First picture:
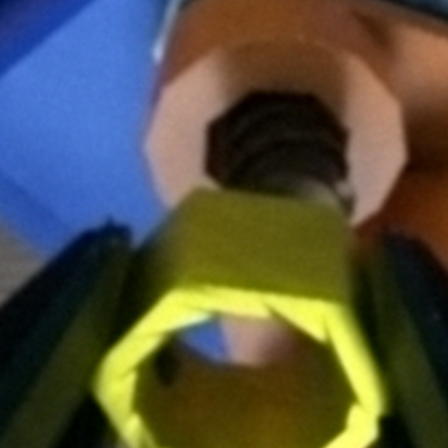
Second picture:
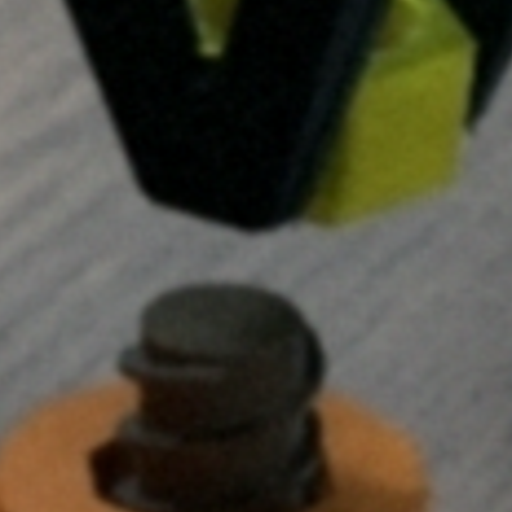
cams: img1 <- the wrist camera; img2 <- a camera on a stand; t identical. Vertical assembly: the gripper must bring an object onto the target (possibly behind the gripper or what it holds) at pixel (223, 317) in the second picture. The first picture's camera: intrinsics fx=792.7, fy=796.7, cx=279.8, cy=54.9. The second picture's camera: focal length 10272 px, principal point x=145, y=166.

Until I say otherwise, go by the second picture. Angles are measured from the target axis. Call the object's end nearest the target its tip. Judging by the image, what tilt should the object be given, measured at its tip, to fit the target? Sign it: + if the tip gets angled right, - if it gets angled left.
5°
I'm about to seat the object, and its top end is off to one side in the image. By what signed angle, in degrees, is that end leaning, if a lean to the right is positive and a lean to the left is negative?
5°
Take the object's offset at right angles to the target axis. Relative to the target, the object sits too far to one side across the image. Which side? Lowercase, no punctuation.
right
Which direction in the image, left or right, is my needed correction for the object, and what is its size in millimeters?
Left, 5 mm
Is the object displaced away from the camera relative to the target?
Yes
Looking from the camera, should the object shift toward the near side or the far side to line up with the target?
Near side
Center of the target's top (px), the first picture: x=287, y=219
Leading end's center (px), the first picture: x=250, y=293
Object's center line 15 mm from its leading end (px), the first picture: x=243, y=391
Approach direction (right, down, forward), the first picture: [-0.05, -0.48, 0.88]
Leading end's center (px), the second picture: x=282, y=152
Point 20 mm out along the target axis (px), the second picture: x=229, y=133
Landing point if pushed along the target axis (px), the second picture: x=276, y=304
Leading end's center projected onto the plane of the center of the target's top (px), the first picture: x=248, y=205
